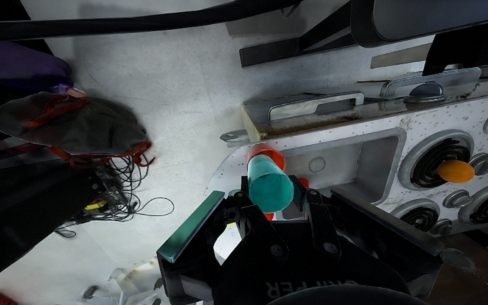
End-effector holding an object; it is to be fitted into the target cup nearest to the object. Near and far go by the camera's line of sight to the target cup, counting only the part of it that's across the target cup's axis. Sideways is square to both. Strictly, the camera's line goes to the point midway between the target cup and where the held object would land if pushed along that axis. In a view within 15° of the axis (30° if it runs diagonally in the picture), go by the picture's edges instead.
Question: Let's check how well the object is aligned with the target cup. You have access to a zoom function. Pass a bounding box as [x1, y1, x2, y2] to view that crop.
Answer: [200, 120, 310, 230]
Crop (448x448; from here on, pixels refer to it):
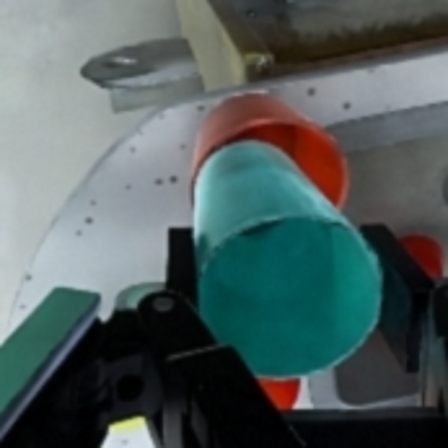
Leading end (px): (247, 188)
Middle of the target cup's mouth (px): (271, 191)
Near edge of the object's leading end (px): (227, 143)
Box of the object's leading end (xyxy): [194, 139, 299, 234]
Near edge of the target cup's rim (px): (245, 129)
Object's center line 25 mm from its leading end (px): (259, 222)
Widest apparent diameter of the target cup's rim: 149 px
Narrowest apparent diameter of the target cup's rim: 125 px
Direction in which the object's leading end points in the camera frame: [-0.05, -0.33, 0.94]
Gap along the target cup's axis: 5 mm
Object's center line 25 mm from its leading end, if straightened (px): (262, 228)
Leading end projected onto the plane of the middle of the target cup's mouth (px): (244, 181)
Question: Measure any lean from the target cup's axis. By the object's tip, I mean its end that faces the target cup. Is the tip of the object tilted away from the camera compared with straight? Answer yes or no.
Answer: yes
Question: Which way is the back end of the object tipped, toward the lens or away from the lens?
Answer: Toward the lens
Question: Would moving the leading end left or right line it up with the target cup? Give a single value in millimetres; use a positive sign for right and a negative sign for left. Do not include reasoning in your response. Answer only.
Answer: 8
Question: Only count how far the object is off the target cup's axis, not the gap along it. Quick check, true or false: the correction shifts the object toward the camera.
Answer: False
